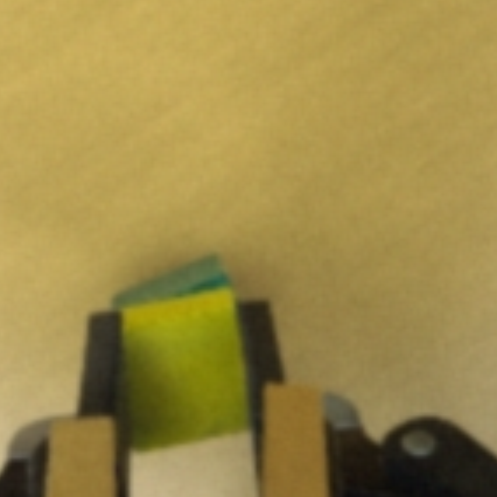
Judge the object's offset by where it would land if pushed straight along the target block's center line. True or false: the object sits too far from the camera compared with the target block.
False

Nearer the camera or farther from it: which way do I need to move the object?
Farther from it.

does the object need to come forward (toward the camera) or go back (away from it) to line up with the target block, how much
back, 5 mm

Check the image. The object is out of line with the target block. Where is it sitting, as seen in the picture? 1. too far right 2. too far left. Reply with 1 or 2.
2

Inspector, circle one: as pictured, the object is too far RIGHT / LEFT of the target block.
Left

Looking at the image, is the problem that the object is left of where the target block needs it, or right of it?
It's left of it.

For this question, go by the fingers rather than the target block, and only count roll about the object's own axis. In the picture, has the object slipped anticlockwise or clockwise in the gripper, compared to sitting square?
anticlockwise

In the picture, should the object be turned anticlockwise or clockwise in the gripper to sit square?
clockwise

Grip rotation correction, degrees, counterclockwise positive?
-6°

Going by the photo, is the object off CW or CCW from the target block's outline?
It's off 11° CW.
